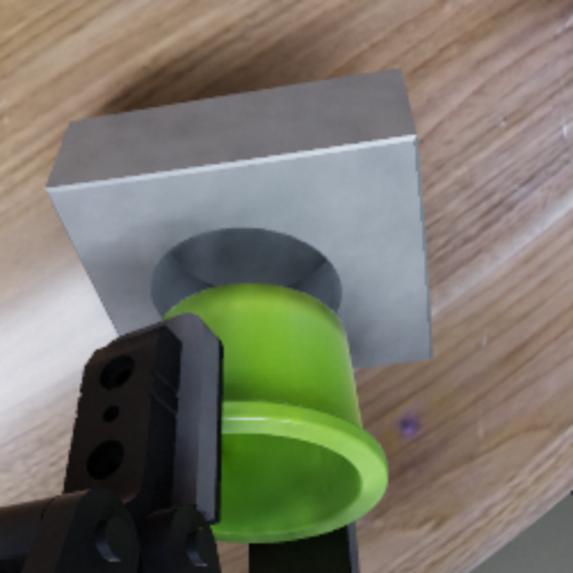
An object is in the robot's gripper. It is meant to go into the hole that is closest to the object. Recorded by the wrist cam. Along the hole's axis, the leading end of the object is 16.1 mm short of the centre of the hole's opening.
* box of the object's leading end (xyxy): [156, 281, 346, 397]
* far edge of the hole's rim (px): [242, 353]
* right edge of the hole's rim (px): [341, 300]
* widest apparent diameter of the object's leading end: 191 px
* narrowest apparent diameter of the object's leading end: 115 px
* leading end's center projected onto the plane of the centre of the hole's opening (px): [254, 288]
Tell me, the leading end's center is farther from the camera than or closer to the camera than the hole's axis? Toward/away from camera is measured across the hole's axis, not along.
closer
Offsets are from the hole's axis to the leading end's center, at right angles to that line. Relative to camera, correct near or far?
Far
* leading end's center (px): [251, 344]
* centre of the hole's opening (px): [245, 296]
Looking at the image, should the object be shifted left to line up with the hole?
Yes
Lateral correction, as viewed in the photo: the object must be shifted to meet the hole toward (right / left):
Left
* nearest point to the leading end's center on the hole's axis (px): [242, 352]
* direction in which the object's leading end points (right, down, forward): [0.08, -0.58, 0.81]
